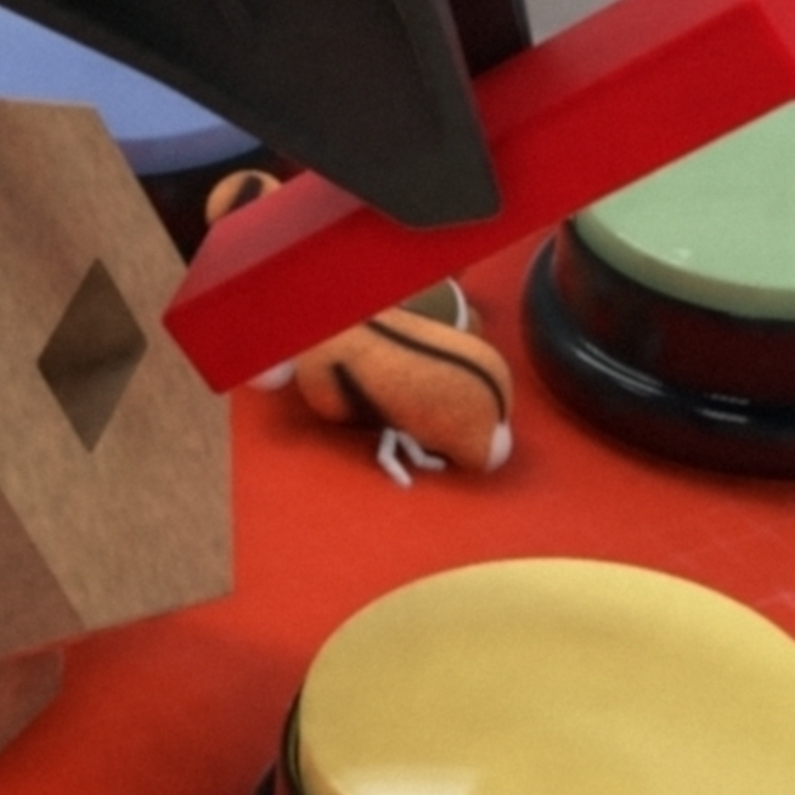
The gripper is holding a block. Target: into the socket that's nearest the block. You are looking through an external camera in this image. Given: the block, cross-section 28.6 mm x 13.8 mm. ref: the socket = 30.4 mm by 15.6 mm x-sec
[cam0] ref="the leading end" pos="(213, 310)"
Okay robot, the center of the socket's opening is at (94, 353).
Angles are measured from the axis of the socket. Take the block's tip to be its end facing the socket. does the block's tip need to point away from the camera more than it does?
no

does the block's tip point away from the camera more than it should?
yes

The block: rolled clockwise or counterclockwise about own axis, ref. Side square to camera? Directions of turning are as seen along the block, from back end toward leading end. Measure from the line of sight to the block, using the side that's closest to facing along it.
counterclockwise

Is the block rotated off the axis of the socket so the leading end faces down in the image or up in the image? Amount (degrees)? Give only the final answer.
down, 8 deg

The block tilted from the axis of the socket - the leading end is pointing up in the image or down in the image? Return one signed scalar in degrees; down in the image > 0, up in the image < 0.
8
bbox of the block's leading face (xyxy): [153, 221, 268, 402]
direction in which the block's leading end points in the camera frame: [-0.76, 0.37, 0.53]
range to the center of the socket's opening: 41.9 cm
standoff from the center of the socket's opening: 19 mm
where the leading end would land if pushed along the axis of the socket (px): (93, 352)
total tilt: 9 deg
